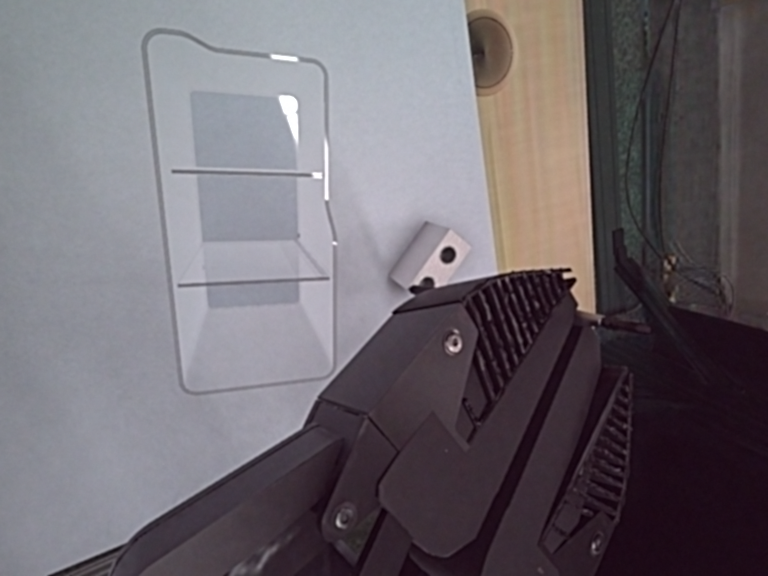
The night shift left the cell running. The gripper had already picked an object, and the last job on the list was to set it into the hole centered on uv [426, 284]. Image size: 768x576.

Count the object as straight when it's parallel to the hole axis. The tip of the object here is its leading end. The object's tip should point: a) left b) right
b
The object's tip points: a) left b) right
a
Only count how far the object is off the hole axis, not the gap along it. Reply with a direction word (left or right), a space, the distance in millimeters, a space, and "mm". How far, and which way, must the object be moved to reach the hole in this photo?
right 10.0 mm
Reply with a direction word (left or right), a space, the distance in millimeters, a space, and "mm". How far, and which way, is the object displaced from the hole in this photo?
left 10.0 mm
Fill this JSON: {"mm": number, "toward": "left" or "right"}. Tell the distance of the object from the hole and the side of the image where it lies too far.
{"mm": 10.0, "toward": "left"}
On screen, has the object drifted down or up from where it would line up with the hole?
Down
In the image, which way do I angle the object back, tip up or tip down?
Tip up
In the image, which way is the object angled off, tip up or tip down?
Tip down
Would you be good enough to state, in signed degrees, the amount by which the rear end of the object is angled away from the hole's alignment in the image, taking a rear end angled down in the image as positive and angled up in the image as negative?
-12°
